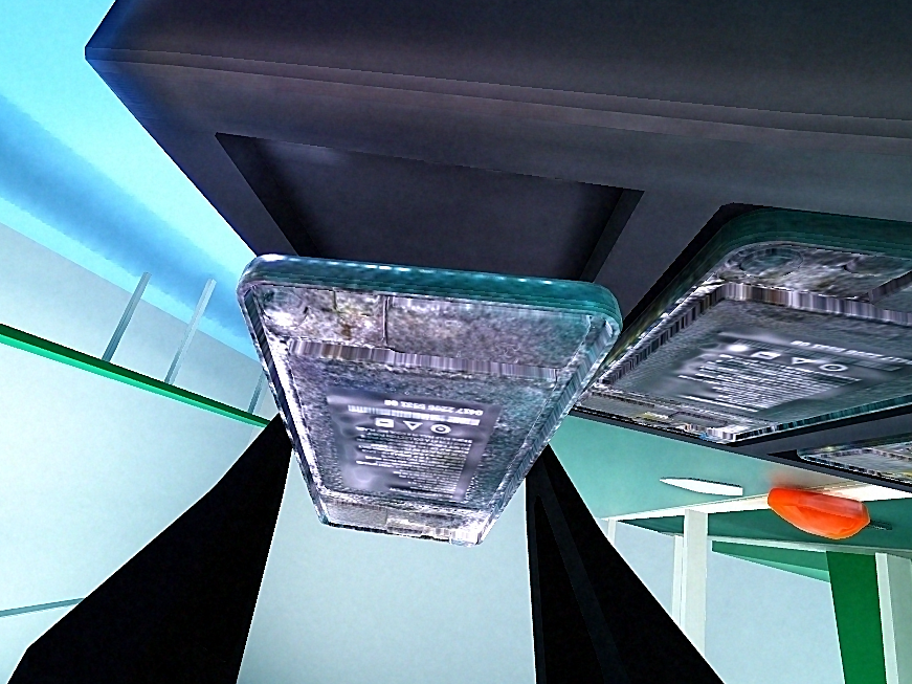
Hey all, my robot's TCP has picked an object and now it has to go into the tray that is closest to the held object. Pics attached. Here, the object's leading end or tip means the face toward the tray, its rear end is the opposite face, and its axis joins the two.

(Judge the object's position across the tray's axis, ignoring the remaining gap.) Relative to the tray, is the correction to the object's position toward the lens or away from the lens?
Away from the lens

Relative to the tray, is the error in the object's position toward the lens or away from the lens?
Toward the lens

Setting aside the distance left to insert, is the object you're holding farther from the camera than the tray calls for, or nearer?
Nearer

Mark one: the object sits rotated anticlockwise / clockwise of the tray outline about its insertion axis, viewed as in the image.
clockwise

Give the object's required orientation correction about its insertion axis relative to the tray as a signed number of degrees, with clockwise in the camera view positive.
-6°

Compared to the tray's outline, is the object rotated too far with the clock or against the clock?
with

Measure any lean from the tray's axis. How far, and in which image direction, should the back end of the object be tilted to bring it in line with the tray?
7° to the left

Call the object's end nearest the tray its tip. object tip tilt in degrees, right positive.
-7

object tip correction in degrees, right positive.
7

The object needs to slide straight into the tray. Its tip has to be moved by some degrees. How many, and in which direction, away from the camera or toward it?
20 degrees, toward the camera.

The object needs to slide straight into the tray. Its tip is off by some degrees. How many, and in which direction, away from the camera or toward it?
20 degrees, away from the camera.

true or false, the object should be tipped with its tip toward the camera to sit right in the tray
true
